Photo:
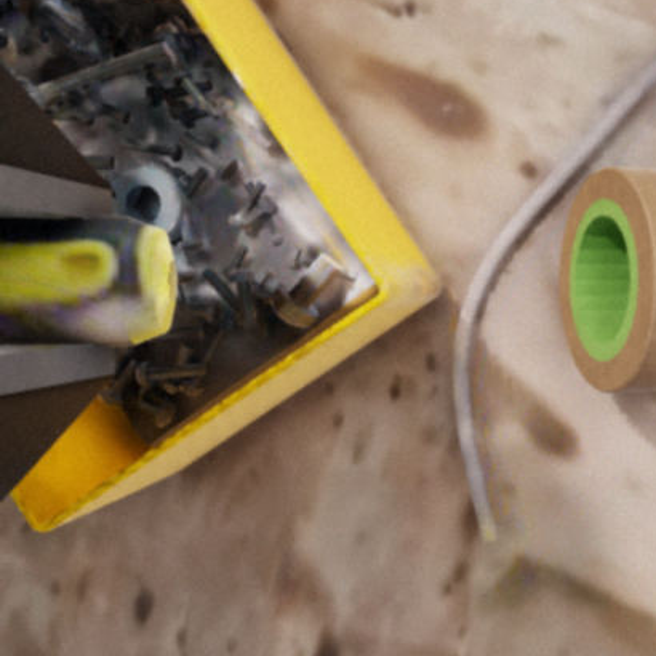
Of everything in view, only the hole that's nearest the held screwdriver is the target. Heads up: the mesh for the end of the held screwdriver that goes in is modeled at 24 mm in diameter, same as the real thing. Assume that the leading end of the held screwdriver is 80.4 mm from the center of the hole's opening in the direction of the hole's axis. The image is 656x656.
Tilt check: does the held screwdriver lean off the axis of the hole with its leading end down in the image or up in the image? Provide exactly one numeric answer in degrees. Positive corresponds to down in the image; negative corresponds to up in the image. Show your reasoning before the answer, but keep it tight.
Leading end at (173, 281)
20 mm back along its center line: (55, 281)
If it were straight, that would be at (51, 281)
The difference has a component of 0.3 px down in the image
At about 5.6 px/mm, that's 0.3 / 5.6 = 0.1 mm
Its tail end leans asin(0.1 / 20) = 0° that way
Answer: 0

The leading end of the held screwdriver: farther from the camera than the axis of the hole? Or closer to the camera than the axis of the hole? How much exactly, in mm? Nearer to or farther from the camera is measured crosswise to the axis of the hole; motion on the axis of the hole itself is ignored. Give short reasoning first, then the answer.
Leading end at (173, 281), hole at (600, 280)
Gap along the axis ≈ 80.4 mm
Pushed straight in, it lands at (573, 281)
Its miss has a component of 27.0 px farther from the camera
Scale that way ≈ 1.95 px/mm
Offset = 27.0 / 1.95 = 13.8 mm
Answer: 13.8 mm farther

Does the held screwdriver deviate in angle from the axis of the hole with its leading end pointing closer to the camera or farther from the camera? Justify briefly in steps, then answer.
If it were straight, the held screwdriver would be seen about 94° from end-on
It's seen about 101° from end-on
Its tail end leans 101 - 94 = 7° farther from the camera, so its leading end points closer to the camera
Answer: closer
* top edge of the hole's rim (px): (601, 214)
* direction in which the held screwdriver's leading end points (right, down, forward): [0.98, -0.01, 0.20]
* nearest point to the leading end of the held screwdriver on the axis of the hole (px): (167, 280)
